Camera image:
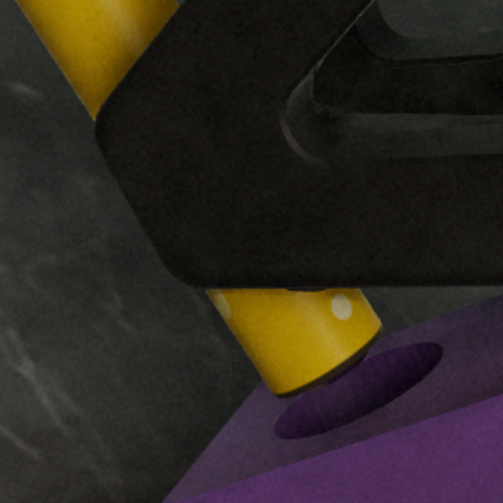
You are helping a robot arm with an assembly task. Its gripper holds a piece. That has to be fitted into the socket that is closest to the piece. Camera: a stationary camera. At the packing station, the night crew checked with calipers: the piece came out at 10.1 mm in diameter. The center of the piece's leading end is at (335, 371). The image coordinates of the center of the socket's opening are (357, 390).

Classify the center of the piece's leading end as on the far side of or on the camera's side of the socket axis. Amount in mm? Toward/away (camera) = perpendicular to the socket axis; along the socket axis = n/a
3 mm to the camera's side

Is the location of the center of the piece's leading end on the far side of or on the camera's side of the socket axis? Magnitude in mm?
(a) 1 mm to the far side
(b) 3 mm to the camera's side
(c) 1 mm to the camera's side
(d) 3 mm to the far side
b

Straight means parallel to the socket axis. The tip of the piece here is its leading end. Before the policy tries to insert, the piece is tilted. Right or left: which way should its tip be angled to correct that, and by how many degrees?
Left, 6 degrees

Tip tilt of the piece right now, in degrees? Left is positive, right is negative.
-6°

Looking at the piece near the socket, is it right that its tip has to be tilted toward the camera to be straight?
No

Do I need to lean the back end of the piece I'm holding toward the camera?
Yes.

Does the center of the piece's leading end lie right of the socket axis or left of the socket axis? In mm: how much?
1 mm left

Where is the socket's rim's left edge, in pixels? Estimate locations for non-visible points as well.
(274, 433)

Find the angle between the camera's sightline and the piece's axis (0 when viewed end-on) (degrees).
78

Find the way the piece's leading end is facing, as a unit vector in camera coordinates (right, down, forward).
[0.54, 0.80, 0.24]

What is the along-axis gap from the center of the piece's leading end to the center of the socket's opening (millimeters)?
3

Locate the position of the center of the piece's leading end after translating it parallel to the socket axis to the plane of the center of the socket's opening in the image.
(352, 405)

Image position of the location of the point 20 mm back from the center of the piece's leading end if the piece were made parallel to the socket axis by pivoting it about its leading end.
(219, 144)
